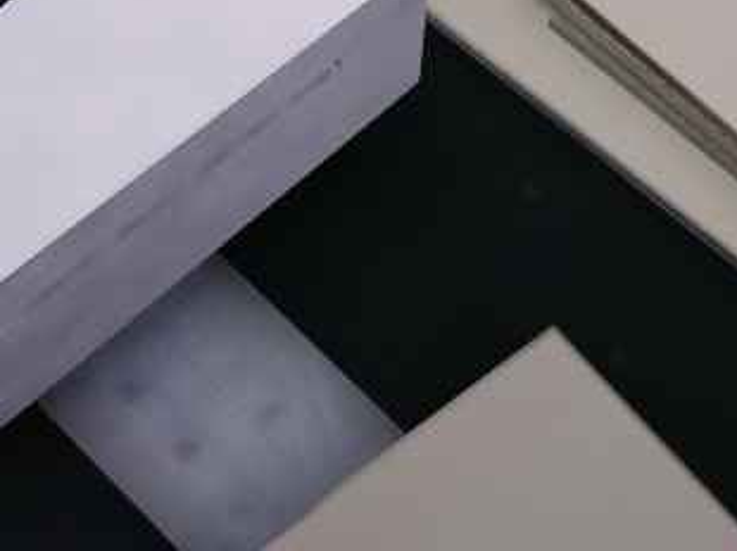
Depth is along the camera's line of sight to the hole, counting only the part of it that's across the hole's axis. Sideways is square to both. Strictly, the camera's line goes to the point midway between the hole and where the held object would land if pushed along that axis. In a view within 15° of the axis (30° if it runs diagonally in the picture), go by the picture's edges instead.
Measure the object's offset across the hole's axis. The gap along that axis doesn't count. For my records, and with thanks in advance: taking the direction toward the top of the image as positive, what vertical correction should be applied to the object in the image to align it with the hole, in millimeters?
+3.1 mm
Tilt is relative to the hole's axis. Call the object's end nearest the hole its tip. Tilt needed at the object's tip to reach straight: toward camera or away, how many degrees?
Toward, 6°
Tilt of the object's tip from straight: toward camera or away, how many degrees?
Away, 6°
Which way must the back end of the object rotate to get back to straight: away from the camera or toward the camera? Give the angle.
Away from the camera, 6°
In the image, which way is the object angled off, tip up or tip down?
Tip up
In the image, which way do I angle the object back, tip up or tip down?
Tip down
